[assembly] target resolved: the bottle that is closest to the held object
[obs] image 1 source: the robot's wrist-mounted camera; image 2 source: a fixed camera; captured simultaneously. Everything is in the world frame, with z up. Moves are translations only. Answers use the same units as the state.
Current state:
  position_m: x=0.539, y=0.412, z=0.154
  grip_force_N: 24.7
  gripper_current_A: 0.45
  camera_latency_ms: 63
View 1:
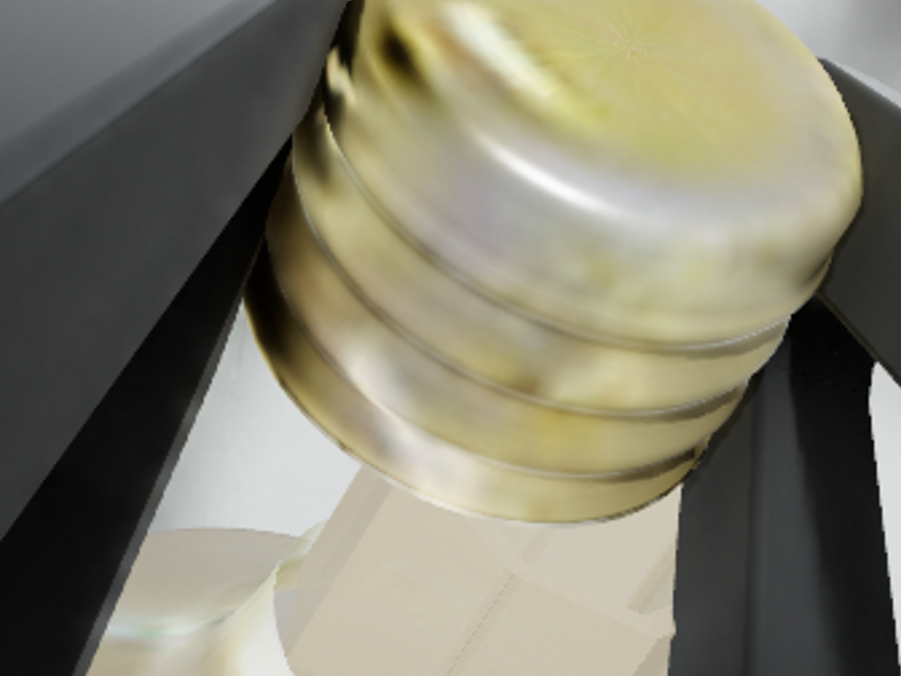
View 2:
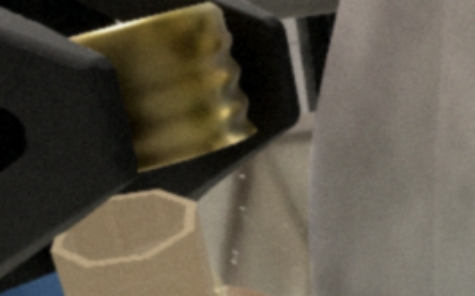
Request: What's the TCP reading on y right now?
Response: 0.412 m
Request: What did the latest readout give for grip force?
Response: 24.7 N
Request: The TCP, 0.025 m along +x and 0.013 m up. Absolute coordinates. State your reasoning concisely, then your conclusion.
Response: Now at x=0.539, y=0.412, z=0.154
Move by x=0.025, y=0.000, z=0.013
x: 0.539 + 0.025 = 0.564
y: 0.412 + 0.000 = 0.412
z: 0.154 + 0.013 = 0.167
So: x=0.564, y=0.412, z=0.167
